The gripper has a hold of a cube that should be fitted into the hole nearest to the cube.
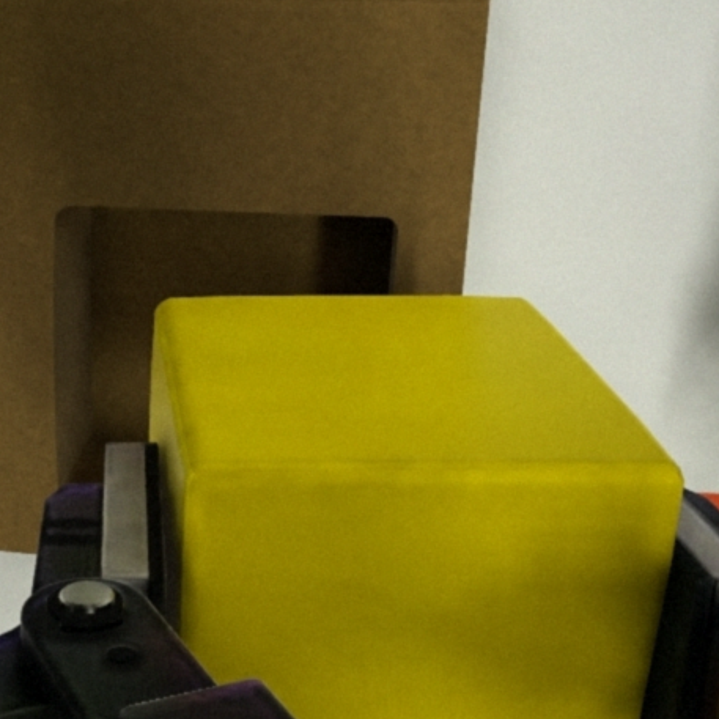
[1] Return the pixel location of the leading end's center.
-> [327, 458]
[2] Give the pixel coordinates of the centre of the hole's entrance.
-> [216, 371]
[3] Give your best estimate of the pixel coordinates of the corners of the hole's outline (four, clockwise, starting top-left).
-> [51, 202], [399, 218], [375, 534], [56, 505]
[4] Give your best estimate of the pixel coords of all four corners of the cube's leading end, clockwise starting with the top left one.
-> [151, 289], [531, 291], [486, 610], [145, 607]
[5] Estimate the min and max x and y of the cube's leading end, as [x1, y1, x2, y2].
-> [145, 289, 531, 610]
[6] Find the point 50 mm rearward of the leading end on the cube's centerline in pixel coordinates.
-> [402, 682]
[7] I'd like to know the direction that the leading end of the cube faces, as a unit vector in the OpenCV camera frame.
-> [0.01, -0.39, 0.92]
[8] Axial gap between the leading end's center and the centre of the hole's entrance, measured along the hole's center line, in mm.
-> 33 mm
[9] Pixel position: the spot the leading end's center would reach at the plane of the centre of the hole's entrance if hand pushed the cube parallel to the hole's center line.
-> [335, 375]
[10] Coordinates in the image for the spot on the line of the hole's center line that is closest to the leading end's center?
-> [189, 451]
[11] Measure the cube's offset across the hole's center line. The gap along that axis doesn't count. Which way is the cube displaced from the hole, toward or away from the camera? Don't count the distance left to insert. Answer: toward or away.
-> toward
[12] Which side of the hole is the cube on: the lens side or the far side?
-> the lens side
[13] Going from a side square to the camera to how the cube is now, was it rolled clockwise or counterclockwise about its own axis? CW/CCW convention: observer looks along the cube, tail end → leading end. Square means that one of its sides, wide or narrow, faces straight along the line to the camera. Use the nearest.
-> Clockwise
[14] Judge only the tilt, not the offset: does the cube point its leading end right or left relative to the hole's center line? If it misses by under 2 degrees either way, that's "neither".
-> Left
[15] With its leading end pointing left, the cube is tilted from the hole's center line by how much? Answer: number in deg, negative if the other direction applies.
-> +12
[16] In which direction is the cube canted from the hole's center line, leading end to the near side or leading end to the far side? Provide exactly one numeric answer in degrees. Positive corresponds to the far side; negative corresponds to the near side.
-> -2
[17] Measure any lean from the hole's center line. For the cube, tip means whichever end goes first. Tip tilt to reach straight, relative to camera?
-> 2° away from the camera.
